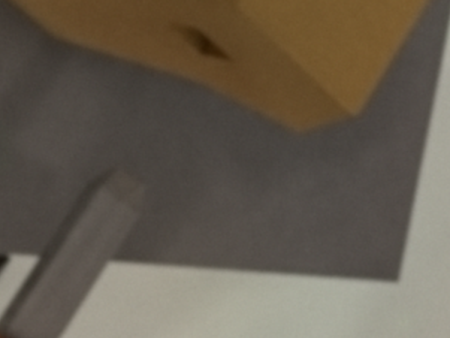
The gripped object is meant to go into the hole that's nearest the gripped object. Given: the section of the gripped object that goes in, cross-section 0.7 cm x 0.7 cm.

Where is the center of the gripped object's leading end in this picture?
(128, 175)
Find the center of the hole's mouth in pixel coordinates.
(199, 42)
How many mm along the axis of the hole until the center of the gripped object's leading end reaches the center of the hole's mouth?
22 mm
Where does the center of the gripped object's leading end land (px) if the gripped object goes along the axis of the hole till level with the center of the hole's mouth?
(211, 49)
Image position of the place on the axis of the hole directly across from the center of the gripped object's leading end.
(116, 167)
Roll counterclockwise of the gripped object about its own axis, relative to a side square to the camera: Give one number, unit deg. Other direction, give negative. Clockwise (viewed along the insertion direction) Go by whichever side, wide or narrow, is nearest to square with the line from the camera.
-14
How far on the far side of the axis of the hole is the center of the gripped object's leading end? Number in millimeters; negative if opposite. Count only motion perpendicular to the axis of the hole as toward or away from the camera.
0
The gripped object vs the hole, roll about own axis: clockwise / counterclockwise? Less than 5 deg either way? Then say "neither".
counterclockwise
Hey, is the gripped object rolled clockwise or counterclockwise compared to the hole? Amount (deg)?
counterclockwise, 20 deg
